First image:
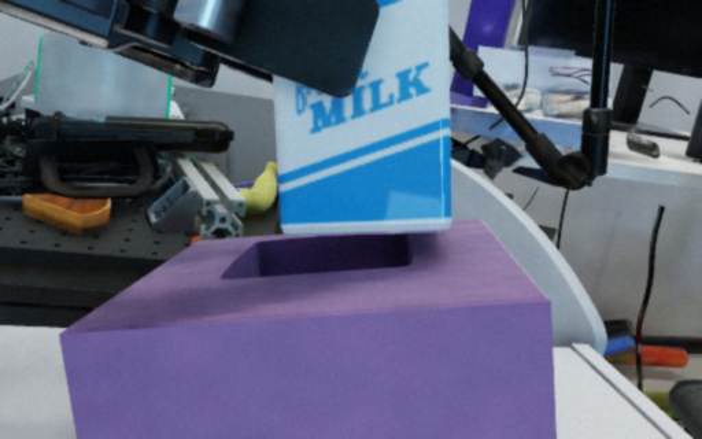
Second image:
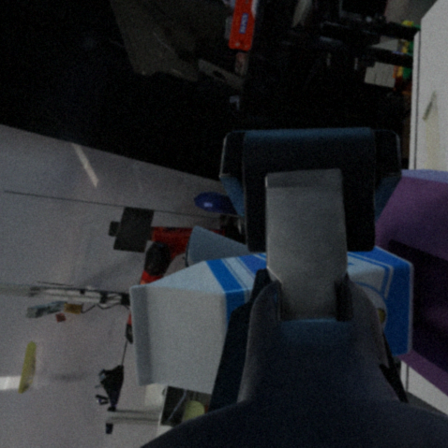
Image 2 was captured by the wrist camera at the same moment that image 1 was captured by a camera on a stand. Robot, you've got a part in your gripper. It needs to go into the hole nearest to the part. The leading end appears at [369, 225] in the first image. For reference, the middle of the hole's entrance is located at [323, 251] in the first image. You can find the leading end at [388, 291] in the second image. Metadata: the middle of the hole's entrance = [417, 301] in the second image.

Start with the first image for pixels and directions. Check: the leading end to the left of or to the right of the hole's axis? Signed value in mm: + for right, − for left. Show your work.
Leading end at [369, 225], hole at [323, 251]
Gap along the axis ≈ 6.1 mm
Pushed straight in, it lands at [371, 248]
Its miss has a component of 47.8 px right
Scale that way ≈ 3.9 px/mm
Offset = 47.8 / 3.9 = 12.3 mm
Final answer: +12.3

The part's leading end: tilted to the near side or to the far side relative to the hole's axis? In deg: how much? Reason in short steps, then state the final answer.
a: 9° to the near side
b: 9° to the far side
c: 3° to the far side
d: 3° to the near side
If it were straight, the part would be seen about 80° from end-on
It's seen about 83° from end-on
Its rear end leans 83 - 80 = 3° to the far side, so its leading end points to the near side
Final answer: d

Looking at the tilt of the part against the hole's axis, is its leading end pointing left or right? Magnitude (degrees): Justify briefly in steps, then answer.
Leading end at [369, 225]
30 mm back along its center line: [365, 105]
If it were straight, that would be at [358, 105]
The difference has a component of 6.5 px right
At about 4.05 px/mm, that's 6.5 / 4.05 = 1.6 mm
Its rear end leans asin(1.6 / 30) = 3° that way, so its leading end points left
Final answer: 3° left

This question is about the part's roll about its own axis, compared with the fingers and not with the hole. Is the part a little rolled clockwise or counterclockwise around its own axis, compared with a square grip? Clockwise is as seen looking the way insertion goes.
Clockwise

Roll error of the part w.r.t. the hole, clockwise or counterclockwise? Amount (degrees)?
1° clockwise

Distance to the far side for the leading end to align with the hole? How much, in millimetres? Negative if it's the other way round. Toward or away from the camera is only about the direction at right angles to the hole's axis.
+1.7
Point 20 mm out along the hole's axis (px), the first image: [315, 174]
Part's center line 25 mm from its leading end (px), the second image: [337, 300]
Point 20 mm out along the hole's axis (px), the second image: [378, 307]
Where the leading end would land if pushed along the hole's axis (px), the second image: [399, 290]
